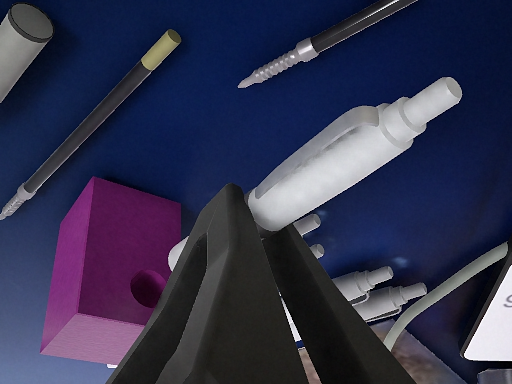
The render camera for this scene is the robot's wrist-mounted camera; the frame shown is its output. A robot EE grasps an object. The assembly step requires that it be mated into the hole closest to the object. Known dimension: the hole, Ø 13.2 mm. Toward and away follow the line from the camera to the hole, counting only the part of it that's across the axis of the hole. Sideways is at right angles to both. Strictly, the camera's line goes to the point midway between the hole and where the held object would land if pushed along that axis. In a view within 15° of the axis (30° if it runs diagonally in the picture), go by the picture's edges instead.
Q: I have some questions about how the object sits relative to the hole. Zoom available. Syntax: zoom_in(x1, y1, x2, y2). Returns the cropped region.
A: zoom_in(90, 230, 200, 340)
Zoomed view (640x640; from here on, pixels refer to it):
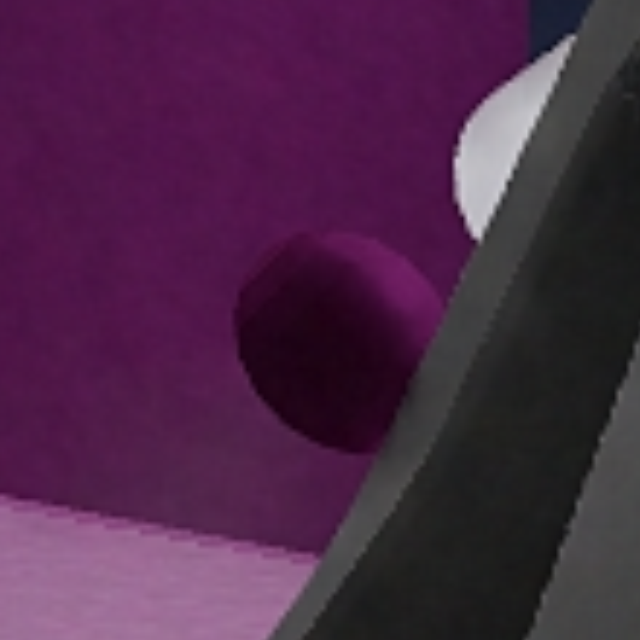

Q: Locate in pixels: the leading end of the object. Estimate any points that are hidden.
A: [557, 187]

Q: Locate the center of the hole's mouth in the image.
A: [348, 340]

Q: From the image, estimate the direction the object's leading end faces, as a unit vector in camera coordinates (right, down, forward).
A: [-0.56, 0.40, 0.73]

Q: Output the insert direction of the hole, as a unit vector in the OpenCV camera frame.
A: [-0.56, 0.53, 0.64]

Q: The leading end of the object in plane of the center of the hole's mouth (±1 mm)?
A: No

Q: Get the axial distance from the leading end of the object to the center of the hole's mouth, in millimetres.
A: 20

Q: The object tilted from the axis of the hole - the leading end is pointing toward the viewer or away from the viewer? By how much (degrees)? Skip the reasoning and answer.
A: 7 deg away

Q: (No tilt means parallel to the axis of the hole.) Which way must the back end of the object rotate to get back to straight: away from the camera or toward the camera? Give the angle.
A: Away from the camera, 7°

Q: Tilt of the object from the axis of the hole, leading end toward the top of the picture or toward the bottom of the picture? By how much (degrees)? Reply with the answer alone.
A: 5 deg up

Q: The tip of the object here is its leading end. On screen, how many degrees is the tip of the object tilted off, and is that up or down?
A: 5°, up

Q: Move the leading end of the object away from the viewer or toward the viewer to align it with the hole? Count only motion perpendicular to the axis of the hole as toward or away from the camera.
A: Toward

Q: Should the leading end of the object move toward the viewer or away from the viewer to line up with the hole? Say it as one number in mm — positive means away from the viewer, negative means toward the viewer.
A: -1
